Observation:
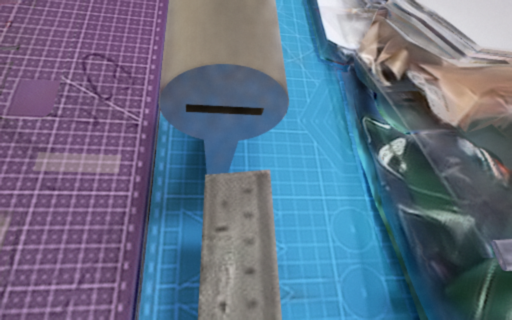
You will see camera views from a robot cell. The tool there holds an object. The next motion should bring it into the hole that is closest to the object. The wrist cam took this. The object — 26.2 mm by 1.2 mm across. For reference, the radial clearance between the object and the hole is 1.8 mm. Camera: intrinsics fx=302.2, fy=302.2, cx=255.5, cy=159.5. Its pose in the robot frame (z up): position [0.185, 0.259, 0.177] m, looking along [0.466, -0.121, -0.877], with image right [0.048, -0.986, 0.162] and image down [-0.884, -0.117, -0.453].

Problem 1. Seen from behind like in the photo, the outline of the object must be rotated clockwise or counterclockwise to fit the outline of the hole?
clockwise
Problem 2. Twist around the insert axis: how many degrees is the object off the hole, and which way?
14.2°, counterclockwise
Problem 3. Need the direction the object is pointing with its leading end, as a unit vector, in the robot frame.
[0.99, 0.08, -0.09]
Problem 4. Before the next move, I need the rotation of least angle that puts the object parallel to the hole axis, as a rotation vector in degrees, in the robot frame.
[1, -5, 2]
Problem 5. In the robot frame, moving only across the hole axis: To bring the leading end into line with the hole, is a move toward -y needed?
no
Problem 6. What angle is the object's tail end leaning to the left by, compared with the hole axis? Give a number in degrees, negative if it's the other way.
+1.2
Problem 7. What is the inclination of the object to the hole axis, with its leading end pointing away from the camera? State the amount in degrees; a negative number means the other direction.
+5.1
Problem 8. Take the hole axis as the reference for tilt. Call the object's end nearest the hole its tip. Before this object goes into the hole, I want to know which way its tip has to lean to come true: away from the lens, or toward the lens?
Toward the lens
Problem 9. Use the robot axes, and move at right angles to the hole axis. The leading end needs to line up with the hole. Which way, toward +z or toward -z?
+z
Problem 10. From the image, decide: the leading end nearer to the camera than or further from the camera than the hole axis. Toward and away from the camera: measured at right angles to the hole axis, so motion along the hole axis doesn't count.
further
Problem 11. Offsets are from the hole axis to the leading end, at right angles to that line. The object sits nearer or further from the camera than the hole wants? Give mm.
Further, 15 mm.
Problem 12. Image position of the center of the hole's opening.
x=225, y=110
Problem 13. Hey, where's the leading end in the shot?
x=237, y=172
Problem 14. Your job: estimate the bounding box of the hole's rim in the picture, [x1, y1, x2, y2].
[185, 104, 264, 115]
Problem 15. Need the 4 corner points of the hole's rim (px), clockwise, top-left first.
x=185, y=104, x=264, y=108, x=261, y=115, x=186, y=111
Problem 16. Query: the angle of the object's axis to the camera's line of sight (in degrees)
60.5°
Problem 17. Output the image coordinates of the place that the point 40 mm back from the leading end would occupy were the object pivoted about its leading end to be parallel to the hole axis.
x=241, y=279
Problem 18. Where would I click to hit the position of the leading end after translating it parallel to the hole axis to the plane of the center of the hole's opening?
x=236, y=130
